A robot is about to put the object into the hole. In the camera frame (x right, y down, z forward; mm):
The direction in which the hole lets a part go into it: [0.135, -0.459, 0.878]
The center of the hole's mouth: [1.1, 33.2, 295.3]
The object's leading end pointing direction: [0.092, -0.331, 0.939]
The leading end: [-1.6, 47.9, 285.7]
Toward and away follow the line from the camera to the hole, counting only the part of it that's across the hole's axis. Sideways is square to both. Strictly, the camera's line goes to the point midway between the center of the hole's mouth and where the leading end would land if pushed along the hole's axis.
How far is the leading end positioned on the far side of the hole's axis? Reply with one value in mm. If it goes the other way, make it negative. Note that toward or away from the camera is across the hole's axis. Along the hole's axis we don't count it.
8.6

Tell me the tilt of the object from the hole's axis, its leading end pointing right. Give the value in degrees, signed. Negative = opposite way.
-0.8

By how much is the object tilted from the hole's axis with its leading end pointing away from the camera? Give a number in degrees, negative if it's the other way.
8.5
